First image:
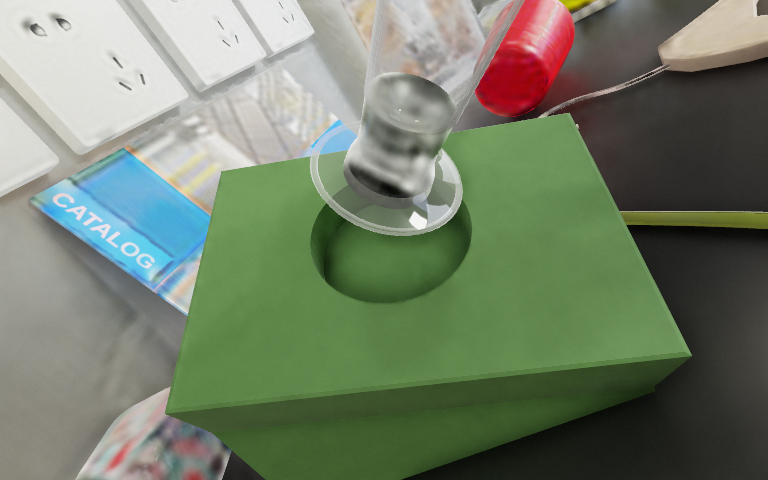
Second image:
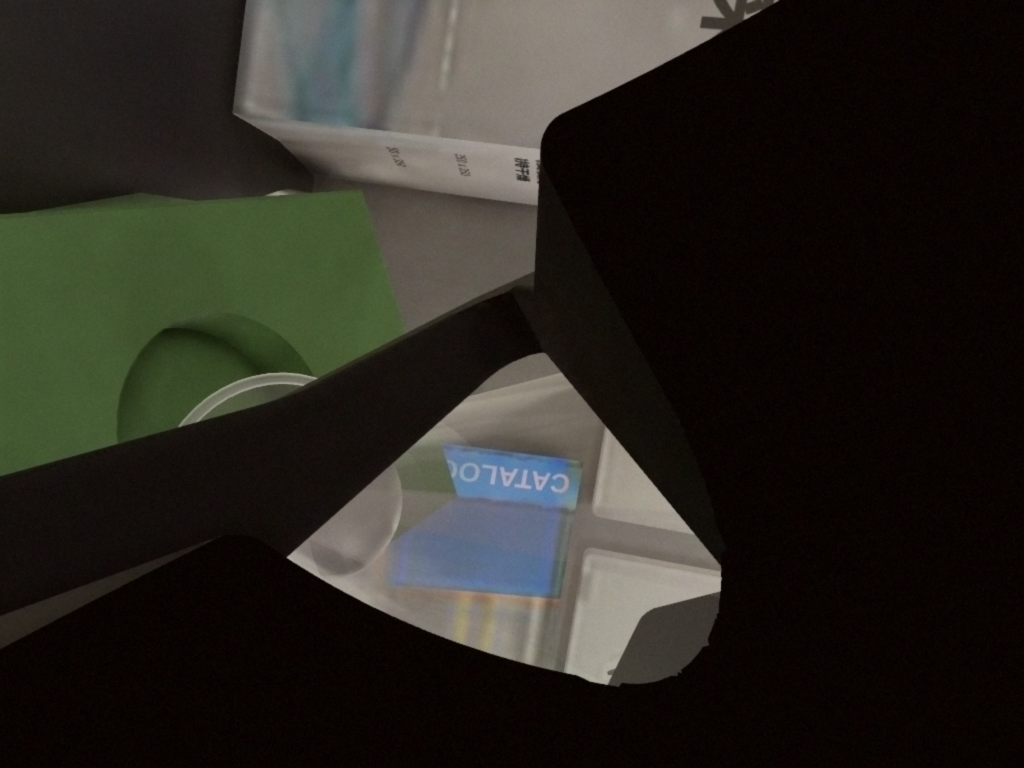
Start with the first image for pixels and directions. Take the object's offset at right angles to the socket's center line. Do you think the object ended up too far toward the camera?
No
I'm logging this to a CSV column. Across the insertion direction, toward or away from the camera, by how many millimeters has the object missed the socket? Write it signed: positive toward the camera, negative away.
-13.2
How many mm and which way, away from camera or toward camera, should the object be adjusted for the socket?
13.2 mm toward the camera.
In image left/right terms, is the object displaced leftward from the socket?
No
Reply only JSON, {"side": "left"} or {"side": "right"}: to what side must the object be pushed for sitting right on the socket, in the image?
{"side": "left"}
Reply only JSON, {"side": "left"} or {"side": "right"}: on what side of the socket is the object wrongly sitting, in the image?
{"side": "right"}
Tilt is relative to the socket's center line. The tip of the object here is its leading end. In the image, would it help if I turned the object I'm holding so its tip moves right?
Yes
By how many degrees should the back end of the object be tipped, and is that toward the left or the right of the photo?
22°, toward the left.
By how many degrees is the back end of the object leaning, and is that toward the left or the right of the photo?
22°, toward the right.
